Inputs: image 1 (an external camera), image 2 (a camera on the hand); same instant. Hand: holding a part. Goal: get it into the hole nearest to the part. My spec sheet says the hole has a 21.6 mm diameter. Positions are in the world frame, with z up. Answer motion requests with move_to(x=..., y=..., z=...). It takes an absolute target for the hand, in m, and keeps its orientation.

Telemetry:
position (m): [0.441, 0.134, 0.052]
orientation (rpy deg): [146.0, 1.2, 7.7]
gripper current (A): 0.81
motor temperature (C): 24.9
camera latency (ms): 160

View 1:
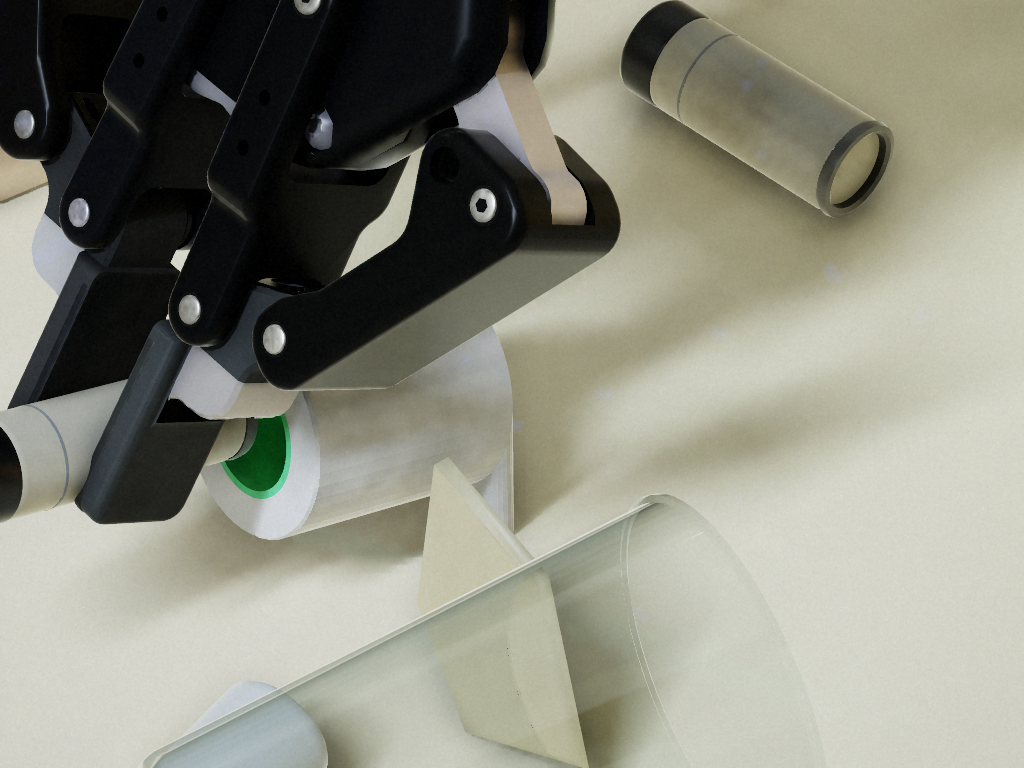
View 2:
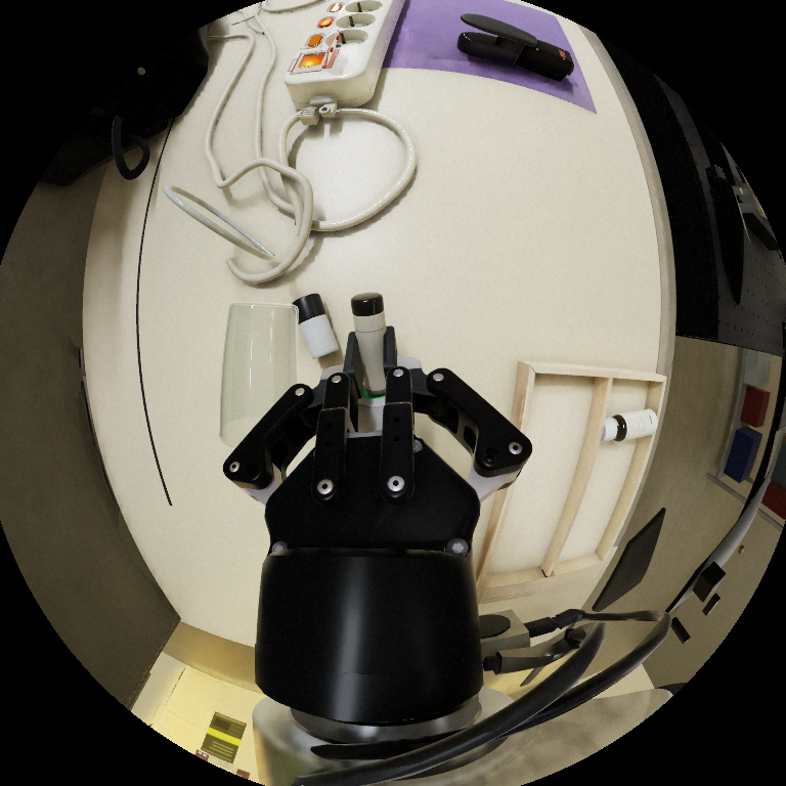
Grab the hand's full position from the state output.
[0.441, 0.134, 0.052]
